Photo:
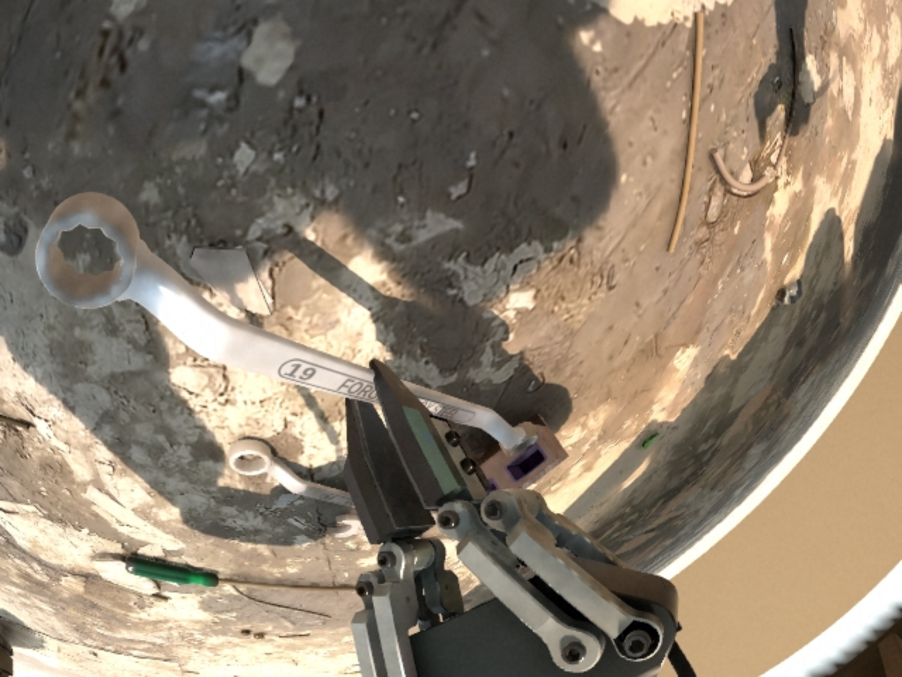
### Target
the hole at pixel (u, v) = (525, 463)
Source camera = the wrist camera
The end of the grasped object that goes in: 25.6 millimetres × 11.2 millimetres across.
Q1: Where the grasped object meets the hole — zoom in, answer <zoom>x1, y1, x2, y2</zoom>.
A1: <zoom>430, 350, 580, 500</zoom>
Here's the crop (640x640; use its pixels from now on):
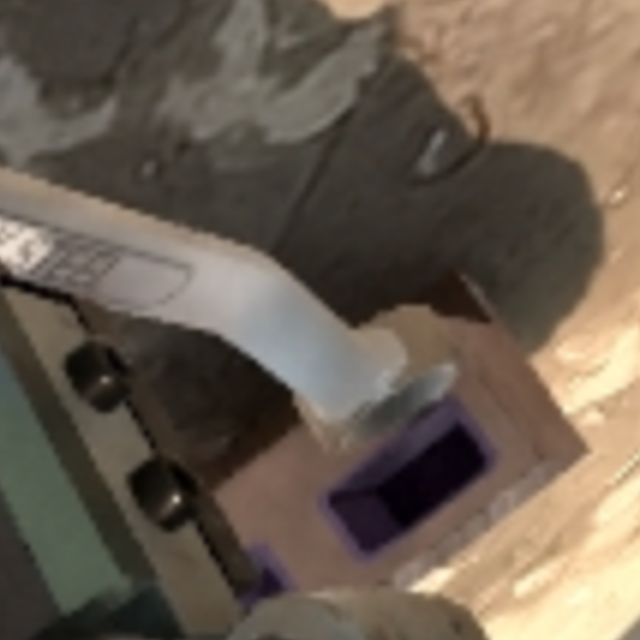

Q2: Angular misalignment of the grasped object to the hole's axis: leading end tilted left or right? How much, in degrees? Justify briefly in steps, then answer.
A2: Leading end at (405, 383)
50 mm back along its center line: (287, 361)
If it were straight, that would be at (303, 379)
The difference has a component of 16.4 px left
At about 7.07 px/mm, that's 16.4 / 7.07 = 2.3 mm
Its tail end leans asin(2.3 / 50) = 3° that way, so its leading end points right
Answer: 3° right

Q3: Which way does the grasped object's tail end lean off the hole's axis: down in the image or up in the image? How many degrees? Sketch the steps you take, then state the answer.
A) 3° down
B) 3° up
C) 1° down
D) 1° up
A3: Leading end at (405, 383)
50 mm back along its center line: (287, 361)
If it were straight, that would be at (303, 379)
The difference has a component of 18.8 px up in the image
At about 7.43 px/mm, that's 18.8 / 7.43 = 2.5 mm
Its tail end leans asin(2.5 / 50) = 3° that way, so its leading end points down in the image
Answer: B

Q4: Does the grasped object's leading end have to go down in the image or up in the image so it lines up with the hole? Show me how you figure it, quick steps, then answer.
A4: Leading end at (405, 383), hole at (406, 481)
Gap along the axis ≈ 26.6 mm
Pushed straight in, it lands at (446, 384)
Its miss has a component of 95.1 px up in the image
Scale that way ≈ 5.62 px/mm
Offset = 95.1 / 5.62 = 16.9 mm
Answer: Down
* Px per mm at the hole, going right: 5.4
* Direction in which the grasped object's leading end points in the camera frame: [0.49, 0.29, 0.82]
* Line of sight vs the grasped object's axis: 19°
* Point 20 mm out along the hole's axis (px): (374, 486)
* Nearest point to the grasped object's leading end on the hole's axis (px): (362, 488)
